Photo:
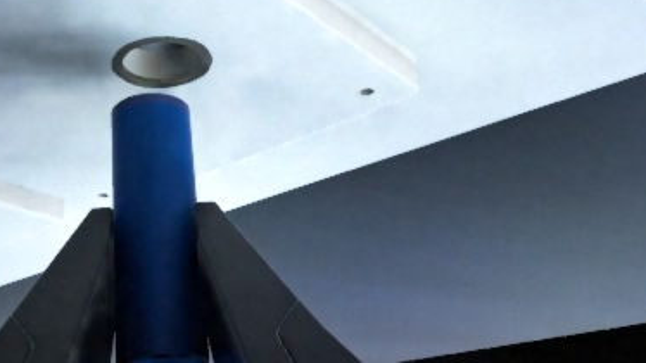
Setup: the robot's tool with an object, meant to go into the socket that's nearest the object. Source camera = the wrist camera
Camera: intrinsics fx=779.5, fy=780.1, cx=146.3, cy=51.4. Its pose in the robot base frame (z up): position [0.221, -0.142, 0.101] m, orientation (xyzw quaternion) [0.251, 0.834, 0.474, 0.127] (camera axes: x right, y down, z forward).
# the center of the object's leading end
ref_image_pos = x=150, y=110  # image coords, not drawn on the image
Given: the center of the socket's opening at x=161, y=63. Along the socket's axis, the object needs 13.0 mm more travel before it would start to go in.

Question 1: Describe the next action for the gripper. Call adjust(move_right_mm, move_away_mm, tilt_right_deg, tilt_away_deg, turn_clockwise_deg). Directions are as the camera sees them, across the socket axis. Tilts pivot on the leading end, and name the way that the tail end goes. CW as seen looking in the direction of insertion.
adjust(2.8, 3.1, -1, 1, 0)
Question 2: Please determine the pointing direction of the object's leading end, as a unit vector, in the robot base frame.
[0.02, 0.01, -1.00]
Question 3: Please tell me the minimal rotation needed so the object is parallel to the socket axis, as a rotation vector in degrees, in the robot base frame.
[0, 1, 0]
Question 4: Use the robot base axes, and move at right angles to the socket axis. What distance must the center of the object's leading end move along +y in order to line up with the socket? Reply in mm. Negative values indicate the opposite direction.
4.1
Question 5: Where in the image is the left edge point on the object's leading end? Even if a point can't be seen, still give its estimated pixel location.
x=111, y=112
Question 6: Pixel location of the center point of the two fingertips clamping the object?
x=161, y=216
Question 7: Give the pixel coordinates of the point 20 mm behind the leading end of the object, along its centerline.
x=155, y=203
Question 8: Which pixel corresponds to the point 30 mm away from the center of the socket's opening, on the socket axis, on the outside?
x=167, y=195
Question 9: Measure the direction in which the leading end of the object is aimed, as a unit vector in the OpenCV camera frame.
[-0.04, -0.84, 0.53]
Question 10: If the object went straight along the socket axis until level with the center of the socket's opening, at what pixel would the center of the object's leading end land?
x=148, y=56
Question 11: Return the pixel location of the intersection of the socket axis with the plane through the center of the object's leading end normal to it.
x=164, y=117
